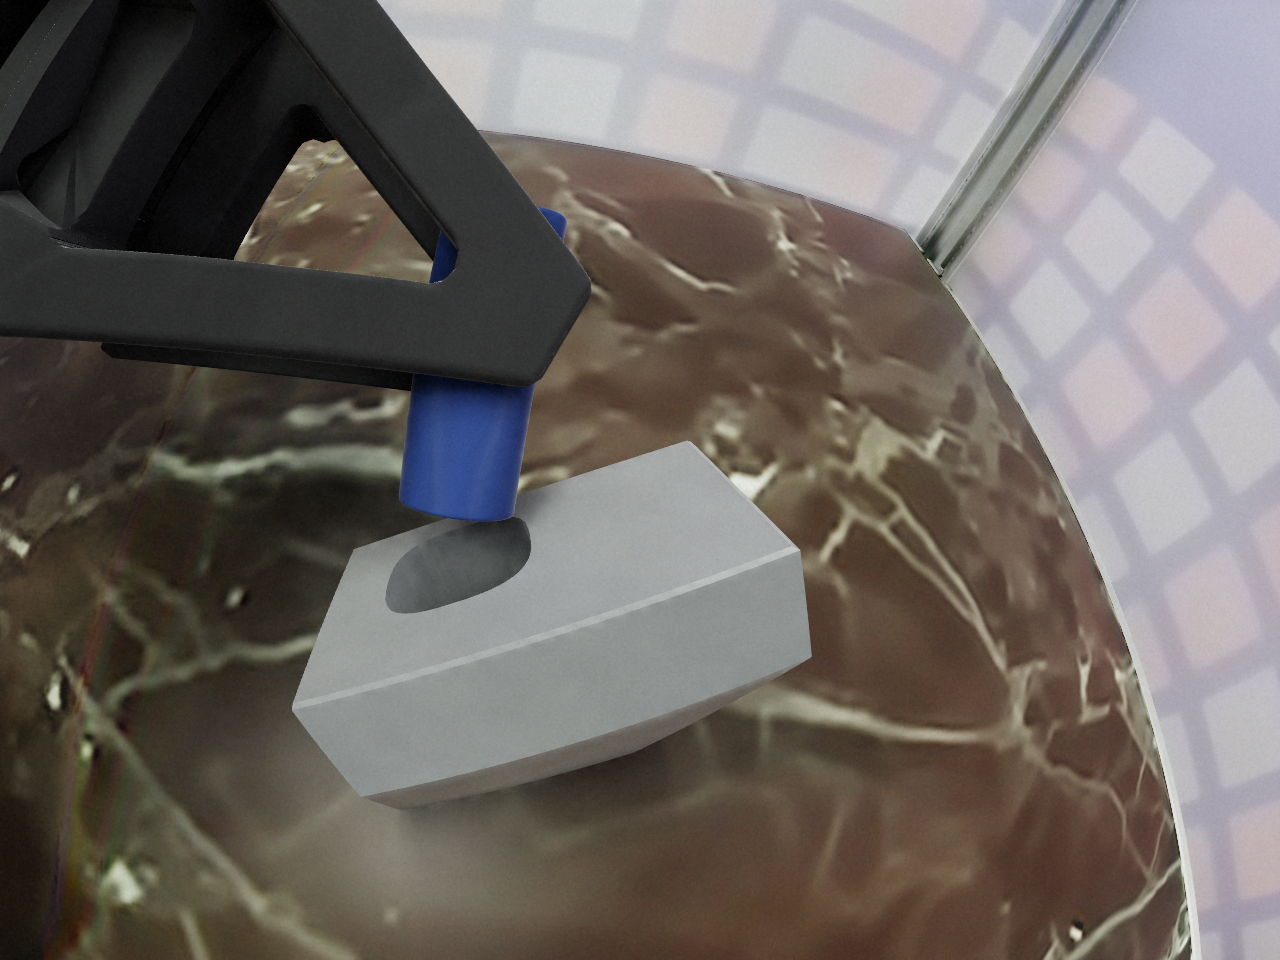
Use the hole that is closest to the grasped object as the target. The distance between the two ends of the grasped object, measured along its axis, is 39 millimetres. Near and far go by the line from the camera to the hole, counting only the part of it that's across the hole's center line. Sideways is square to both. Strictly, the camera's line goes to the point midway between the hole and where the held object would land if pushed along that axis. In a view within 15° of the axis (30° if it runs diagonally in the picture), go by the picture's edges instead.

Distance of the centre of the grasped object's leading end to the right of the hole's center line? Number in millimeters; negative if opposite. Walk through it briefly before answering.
Leading end at (456, 506), hole at (457, 560)
Gap along the axis ≈ 7.2 mm
Pushed straight in, it lands at (474, 551)
Its miss has a component of 20.1 px to the right
Scale that way ≈ 7.13 px/mm
Offset = 20.1 / 7.13 = 2.8 mm
Final answer: 2.8
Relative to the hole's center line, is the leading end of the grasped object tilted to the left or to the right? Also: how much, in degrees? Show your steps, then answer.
Leading end at (456, 506)
10 mm back along its center line: (466, 432)
If it were straight, that would be at (429, 438)
The difference has a component of 37.1 px to the right
At about 7.59 px/mm, that's 37.1 / 7.59 = 4.9 mm
Its tail end leans asin(4.9 / 10) = 29° that way, so its leading end points to the left
Final answer: 29° left
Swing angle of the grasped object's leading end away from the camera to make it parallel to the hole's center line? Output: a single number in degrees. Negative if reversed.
6
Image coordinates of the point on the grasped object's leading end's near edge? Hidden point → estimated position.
(466, 521)
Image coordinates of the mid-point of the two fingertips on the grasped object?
(555, 352)
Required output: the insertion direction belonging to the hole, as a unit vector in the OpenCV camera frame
[0.24, 0.88, 0.40]
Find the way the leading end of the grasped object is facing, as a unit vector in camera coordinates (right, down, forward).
[-0.18, 0.98, 0.12]
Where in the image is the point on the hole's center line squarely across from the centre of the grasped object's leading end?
(437, 516)
